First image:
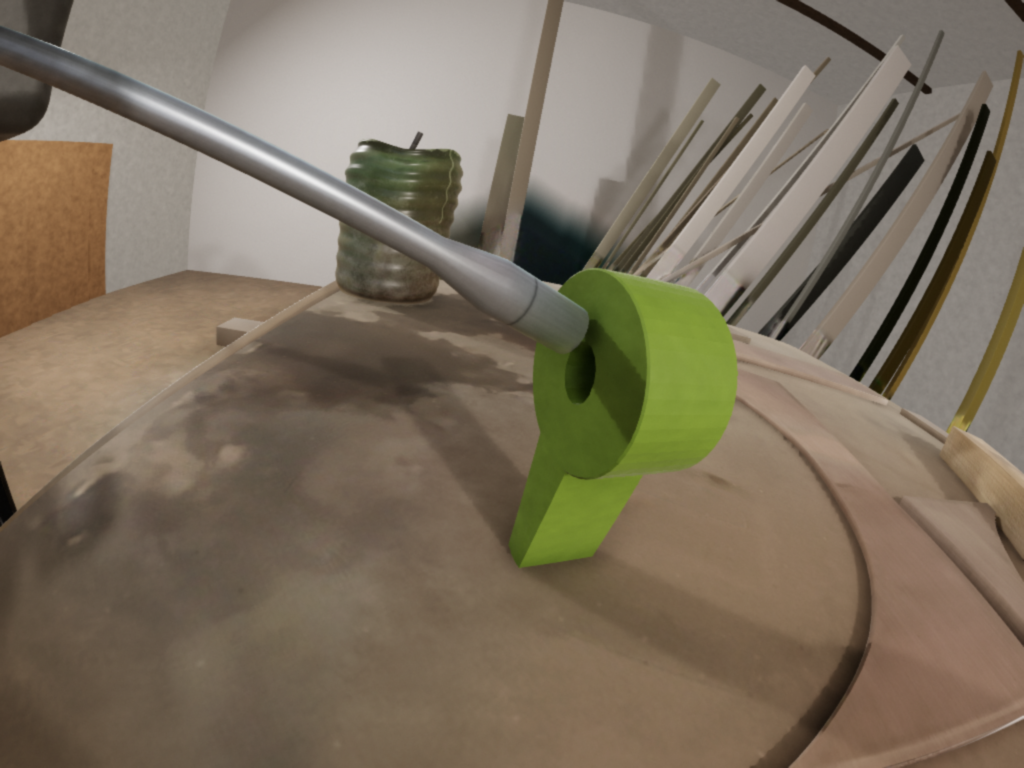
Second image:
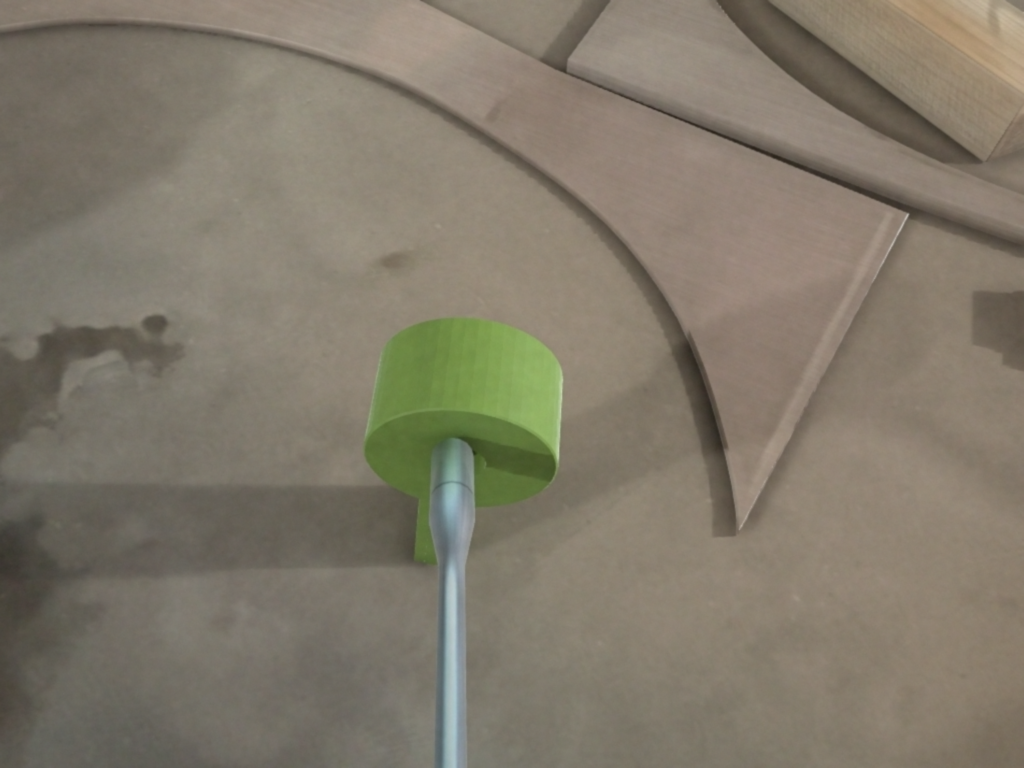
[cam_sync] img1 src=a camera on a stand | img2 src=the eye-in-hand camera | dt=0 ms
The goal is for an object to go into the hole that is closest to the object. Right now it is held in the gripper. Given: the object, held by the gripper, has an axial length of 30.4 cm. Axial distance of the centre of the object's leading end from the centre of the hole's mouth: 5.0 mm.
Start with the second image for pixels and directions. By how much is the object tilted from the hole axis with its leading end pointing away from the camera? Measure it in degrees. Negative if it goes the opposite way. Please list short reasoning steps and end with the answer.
If it were straight, the object would be seen about 60° from end-on
It's seen about 40° from end-on
Its back end leans 60 - 40 = 20° closer to the camera, so its leading end points farther from the camera
=> 20
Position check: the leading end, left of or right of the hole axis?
Left
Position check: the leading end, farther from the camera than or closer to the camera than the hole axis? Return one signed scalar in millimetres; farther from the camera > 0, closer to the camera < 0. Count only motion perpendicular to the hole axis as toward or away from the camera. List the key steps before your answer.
The second image: leading end at [452, 456], hole at [460, 462]
The first image: leading end at [571, 331], hole at [579, 373]
Let g be the gap along the axis, d the offset away from the second image's camera, and s the offset to the right in the second image
s ≈ -2.8 mm
In the second image it looks -1.6 mm out along the axis: 0.87 g + 0.49 d = -1.6
In the first image it looks -12.2 mm across the axis (down is positive): 0.92 d + 0.4 s = -12.2
Solving: g = 4.9 mm, d = -12.0 mm
=> -12.0
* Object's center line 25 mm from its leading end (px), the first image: [506, 295]
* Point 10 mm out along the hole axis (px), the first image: [550, 371]
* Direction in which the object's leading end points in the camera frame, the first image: [0.75, 0.31, 0.58]
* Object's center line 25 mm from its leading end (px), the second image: [451, 511]
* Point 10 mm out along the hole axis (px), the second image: [457, 489]
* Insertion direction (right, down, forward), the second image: [0.07, -0.82, 0.57]
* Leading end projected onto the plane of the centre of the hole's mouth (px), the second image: [454, 443]
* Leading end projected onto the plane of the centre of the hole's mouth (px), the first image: [585, 332]
